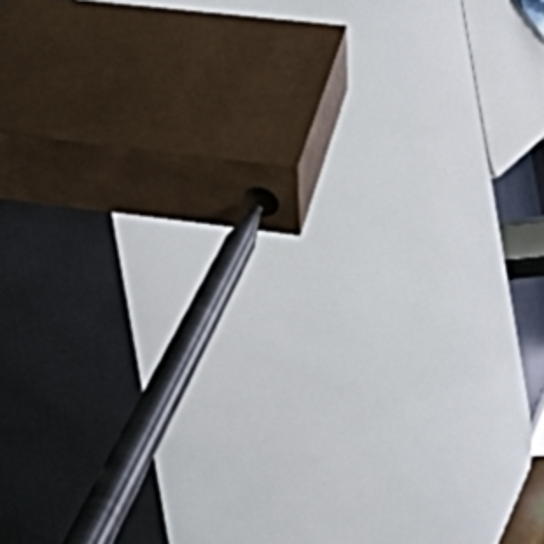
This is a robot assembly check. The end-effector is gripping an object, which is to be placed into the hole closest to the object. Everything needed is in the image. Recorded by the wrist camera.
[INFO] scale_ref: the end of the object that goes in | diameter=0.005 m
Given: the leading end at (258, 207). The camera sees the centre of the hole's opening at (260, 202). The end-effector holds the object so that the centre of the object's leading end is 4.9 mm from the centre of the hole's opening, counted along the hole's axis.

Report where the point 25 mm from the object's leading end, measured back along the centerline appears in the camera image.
(214, 294)
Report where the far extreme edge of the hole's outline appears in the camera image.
(255, 215)
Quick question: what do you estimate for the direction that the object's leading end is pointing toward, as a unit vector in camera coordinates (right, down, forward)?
[0.18, -0.38, 0.91]
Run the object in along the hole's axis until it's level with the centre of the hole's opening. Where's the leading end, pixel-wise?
(265, 188)
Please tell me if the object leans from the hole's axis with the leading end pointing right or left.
Right
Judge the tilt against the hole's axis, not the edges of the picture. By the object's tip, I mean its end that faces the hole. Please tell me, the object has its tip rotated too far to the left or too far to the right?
Too far to the right.
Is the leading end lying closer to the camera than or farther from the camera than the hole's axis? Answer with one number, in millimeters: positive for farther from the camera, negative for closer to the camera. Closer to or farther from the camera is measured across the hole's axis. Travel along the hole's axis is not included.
-3.5
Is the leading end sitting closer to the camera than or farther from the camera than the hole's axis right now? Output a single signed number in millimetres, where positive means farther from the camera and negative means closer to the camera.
-3.5
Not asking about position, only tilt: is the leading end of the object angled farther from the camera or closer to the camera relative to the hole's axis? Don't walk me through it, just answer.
Farther
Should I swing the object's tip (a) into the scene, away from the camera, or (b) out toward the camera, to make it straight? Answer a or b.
b
